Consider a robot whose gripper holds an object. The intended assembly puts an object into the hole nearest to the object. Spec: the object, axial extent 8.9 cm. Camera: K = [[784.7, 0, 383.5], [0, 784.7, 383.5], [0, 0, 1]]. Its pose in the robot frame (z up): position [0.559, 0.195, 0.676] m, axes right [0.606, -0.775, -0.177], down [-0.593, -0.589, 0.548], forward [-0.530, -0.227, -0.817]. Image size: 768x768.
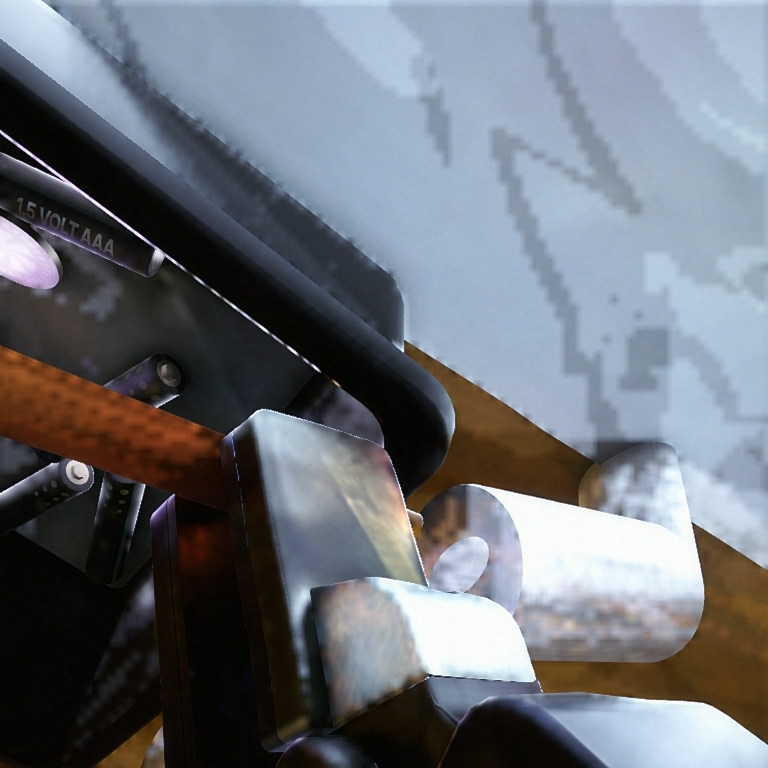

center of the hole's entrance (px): [457, 568]
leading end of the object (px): [400, 538]
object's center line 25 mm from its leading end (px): [259, 487]
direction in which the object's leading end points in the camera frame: [0.75, 0.38, 0.54]
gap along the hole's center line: 10.7 mm
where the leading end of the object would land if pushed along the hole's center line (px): [450, 546]
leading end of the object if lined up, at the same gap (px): [406, 562]
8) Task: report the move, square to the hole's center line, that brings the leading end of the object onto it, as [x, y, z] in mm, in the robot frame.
[-0.1, -1.9, 3.3]
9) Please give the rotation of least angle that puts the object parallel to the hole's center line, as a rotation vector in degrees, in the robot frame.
[9, -2, 3]
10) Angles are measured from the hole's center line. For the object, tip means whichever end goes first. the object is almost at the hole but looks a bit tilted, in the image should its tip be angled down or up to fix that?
its tip should be angled up.
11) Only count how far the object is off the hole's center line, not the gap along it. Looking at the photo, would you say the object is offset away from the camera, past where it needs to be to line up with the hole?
Yes
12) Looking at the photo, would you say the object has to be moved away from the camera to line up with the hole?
No
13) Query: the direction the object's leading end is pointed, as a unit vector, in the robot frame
[-0.06, -0.93, -0.37]
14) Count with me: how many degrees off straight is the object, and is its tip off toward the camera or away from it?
2 degrees, toward the camera.
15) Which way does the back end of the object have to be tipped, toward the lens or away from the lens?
Toward the lens
